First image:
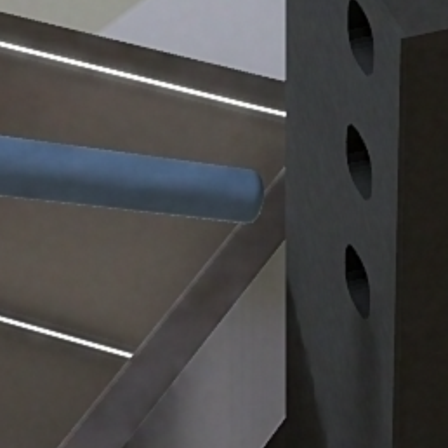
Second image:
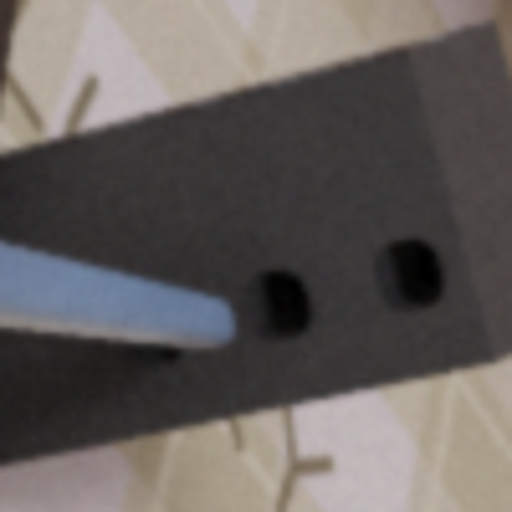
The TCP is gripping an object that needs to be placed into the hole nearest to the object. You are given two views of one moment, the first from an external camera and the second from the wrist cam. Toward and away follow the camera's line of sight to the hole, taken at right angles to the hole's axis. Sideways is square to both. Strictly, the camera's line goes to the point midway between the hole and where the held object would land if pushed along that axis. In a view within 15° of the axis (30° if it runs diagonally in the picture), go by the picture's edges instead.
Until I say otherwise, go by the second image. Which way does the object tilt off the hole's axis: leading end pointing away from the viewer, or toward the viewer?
Away

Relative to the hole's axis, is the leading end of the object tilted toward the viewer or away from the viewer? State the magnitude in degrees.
Away, 16 deg

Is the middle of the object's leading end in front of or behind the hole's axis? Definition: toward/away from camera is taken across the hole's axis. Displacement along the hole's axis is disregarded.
Behind

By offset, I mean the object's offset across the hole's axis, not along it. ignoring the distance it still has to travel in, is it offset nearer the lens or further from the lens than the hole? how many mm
further from the lens, 2.2 mm

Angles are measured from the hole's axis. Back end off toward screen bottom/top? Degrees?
Toward screen top, 9°

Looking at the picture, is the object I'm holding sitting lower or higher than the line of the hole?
higher

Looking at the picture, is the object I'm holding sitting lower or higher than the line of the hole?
higher
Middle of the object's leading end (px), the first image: (260, 198)
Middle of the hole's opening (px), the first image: (358, 162)
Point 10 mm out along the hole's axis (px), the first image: (264, 182)
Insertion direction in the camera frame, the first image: [0.96, -0.19, 0.22]
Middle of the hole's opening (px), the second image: (276, 305)
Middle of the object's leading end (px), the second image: (212, 323)
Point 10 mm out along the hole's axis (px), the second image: (235, 325)
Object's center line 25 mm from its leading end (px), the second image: (144, 311)
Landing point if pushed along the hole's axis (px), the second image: (255, 303)
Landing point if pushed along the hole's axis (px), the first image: (356, 177)
